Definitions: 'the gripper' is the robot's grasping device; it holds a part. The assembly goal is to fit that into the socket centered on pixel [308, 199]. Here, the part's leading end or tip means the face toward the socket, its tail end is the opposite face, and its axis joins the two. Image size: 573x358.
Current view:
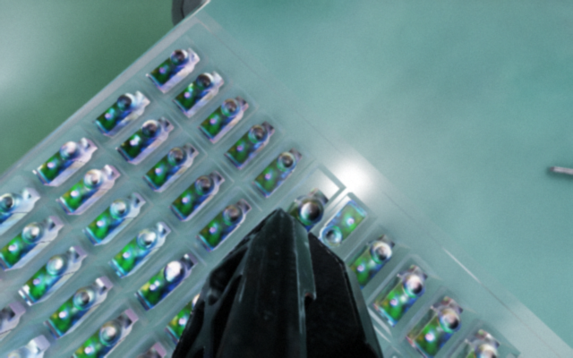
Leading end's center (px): (294, 218)
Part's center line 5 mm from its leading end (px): (298, 221)
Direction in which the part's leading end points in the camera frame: [-0.26, -0.08, 0.96]

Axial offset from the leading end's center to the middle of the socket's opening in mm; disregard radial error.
Can't tell exactly from nearly end-on: probably 13 to 26 mm. A side view would help.
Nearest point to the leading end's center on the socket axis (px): (313, 195)
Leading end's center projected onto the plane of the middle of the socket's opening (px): (293, 217)

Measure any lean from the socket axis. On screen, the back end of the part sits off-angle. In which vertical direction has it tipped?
Down

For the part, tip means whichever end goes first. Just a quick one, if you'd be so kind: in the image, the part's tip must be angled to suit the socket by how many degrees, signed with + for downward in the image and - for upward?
+14°

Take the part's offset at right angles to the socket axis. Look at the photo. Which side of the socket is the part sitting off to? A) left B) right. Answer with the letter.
A

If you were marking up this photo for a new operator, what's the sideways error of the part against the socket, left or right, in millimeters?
Left, 8.5 mm

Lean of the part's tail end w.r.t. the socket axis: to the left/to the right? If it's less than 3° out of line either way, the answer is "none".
Right

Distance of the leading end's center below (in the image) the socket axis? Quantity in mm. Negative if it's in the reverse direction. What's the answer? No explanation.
+10.3

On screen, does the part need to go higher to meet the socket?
Yes
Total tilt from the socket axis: 21°
